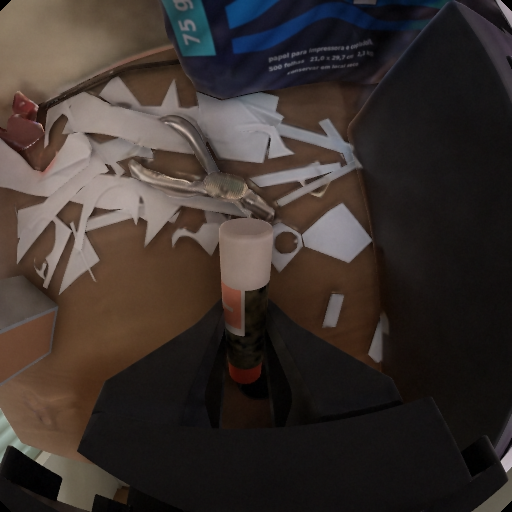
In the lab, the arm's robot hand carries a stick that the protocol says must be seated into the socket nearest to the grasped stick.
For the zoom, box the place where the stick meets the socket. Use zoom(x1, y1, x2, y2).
zoom(160, 290, 300, 430)
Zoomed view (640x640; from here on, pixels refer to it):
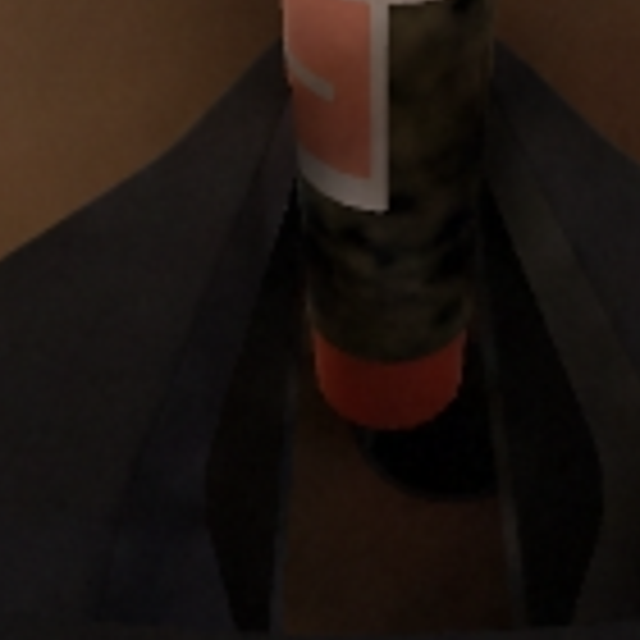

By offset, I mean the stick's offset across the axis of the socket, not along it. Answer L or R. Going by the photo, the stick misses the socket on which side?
L

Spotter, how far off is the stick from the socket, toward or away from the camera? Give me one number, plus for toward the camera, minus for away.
-5 mm

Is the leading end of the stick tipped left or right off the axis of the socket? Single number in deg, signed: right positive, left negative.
0

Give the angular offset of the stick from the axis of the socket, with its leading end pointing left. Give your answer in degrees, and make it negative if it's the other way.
0

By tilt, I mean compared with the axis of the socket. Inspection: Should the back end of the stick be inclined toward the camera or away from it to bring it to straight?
The back end should be inclined 4° toward the camera.

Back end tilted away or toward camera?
away

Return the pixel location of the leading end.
(389, 374)

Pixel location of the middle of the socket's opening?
(450, 417)

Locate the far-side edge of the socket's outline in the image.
(451, 345)

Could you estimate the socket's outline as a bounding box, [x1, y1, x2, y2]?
[361, 345, 537, 495]

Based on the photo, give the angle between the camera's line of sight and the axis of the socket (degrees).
28°

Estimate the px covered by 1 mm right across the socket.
8.7

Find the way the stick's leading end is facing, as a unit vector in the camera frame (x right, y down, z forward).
[-0.03, 0.88, 0.48]

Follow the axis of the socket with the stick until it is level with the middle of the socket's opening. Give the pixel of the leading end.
(389, 377)

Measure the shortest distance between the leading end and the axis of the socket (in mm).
9 mm
